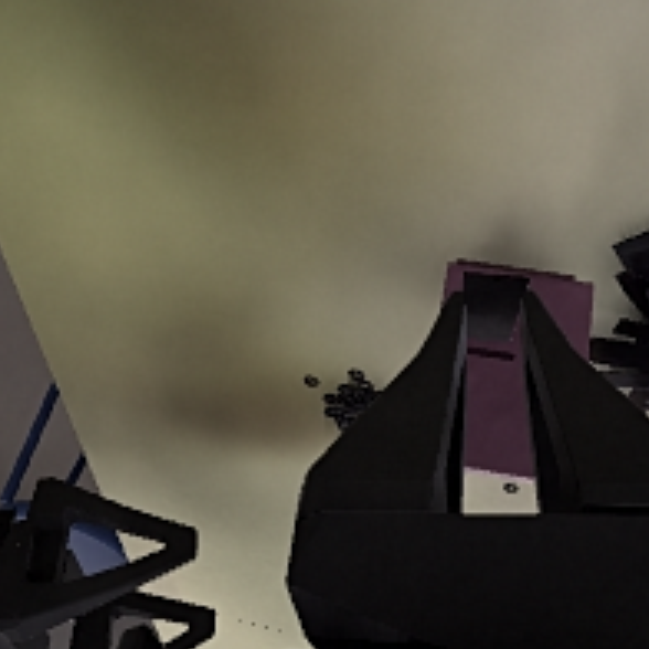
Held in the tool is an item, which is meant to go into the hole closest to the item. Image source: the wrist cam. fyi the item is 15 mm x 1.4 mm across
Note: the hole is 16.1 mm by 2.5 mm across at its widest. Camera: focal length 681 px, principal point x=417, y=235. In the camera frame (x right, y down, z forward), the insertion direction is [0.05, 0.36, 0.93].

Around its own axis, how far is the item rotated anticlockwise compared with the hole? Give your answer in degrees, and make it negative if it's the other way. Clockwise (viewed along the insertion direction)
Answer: 4
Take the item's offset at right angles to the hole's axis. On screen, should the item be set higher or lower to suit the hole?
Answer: lower
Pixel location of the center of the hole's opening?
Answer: x=489, y=353
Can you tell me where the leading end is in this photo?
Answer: x=484, y=338
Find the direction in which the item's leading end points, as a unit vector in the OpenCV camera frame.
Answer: [0.05, 0.38, 0.92]
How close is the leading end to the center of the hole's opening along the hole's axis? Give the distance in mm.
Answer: Hard to tell from nearly end-on: probably 1 to 24 mm. A side view would help.
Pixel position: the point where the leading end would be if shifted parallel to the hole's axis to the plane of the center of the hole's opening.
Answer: x=483, y=346
